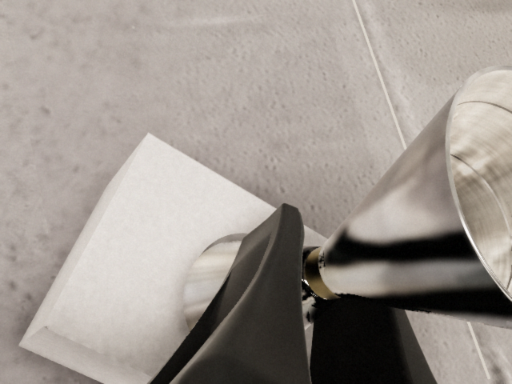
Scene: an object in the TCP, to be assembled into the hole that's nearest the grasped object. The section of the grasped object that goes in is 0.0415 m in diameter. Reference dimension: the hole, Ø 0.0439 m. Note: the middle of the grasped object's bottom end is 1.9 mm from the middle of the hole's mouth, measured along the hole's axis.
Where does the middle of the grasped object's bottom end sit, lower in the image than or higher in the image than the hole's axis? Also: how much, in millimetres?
1 mm lower
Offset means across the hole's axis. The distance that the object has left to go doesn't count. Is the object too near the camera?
Yes
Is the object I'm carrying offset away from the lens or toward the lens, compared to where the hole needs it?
It's offset toward the lens.
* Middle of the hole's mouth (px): [250, 296]
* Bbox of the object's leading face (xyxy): [183, 241, 296, 368]
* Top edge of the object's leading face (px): [222, 242]
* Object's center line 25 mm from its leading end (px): [281, 289]
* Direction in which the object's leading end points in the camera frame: [-0.47, 0.32, 0.83]
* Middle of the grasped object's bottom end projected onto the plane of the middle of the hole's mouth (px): [239, 303]
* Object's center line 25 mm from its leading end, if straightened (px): [280, 289]
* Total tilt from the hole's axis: 0 degrees
